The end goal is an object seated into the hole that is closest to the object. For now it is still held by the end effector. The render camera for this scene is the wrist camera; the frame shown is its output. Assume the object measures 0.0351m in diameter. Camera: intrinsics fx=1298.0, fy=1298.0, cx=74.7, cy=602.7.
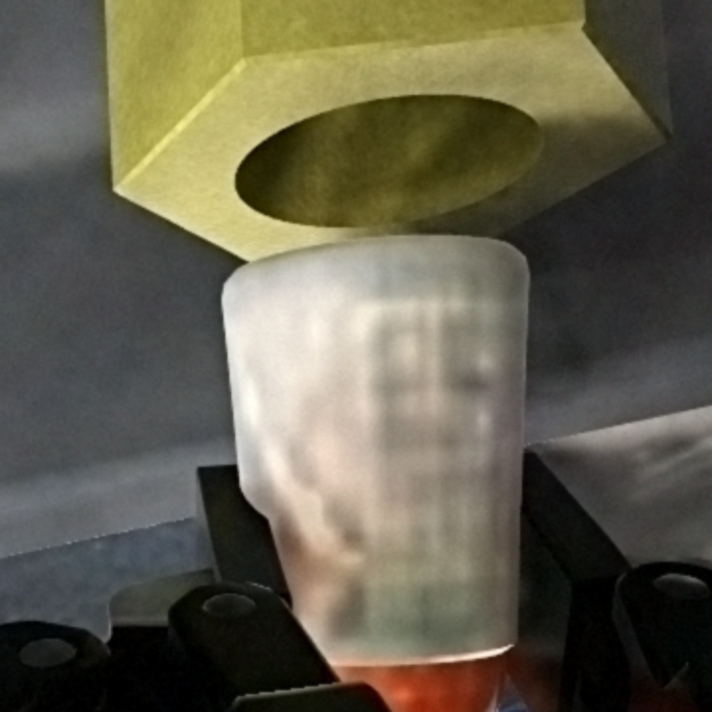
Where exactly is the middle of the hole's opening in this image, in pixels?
[385, 168]

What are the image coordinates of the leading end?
[370, 262]

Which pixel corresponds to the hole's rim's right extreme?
[543, 146]

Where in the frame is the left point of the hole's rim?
[235, 189]

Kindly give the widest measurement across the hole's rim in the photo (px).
313 px

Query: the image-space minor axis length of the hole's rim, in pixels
125 px

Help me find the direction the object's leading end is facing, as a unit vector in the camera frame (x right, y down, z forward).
[-0.05, -1.00, -0.07]

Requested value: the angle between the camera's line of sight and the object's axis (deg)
80.0°

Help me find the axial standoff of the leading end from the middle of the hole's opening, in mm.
14 mm

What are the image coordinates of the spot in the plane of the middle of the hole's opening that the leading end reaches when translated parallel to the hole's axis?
[363, 150]

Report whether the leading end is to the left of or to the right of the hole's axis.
Left

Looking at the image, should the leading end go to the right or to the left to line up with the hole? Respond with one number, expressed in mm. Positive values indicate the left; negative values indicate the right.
-2

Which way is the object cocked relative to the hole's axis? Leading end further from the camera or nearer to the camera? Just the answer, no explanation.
Nearer

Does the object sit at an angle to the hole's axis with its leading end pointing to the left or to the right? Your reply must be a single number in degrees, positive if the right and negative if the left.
1.8

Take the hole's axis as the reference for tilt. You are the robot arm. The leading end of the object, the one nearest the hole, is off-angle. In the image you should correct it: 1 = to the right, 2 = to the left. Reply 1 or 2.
2

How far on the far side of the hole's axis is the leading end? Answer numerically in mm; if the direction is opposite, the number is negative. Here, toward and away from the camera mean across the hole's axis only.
-6

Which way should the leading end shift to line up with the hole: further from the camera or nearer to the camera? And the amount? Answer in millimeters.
Further, 6 mm
